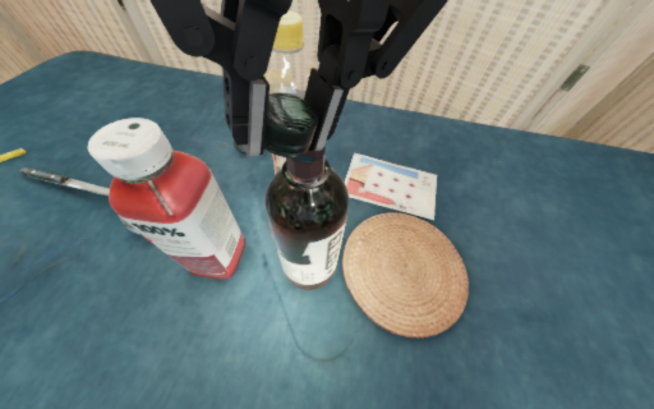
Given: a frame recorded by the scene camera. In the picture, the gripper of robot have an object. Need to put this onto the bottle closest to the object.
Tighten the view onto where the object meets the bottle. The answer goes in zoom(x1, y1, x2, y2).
zoom(220, 50, 360, 190)
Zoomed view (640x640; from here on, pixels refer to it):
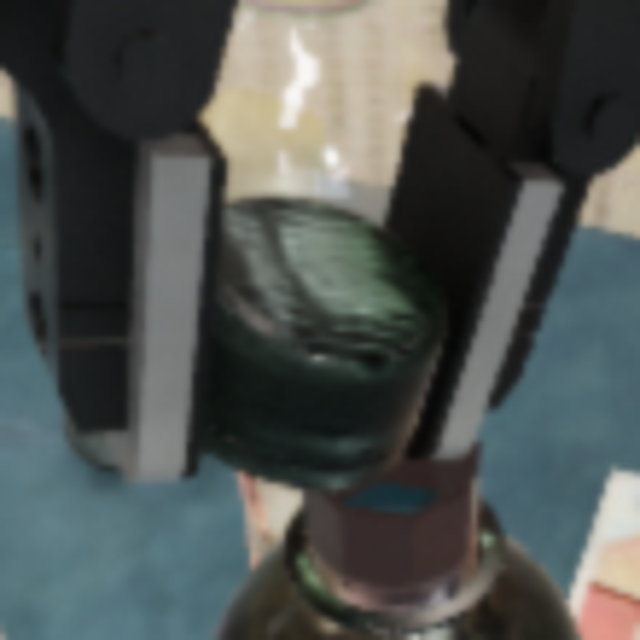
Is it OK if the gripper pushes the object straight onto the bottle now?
No. Swing the object's top 16° left, pivoting on its leading end. Shift the object 12 mm right and 2 mm away from the camera. Then push it straight on.
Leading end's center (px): [290, 403]
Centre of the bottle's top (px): [391, 455]
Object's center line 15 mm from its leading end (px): [316, 297]
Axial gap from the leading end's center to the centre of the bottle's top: 11 mm
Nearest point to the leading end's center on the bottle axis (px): [389, 386]
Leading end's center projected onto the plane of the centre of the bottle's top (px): [299, 472]
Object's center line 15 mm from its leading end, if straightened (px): [276, 293]
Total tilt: 16°
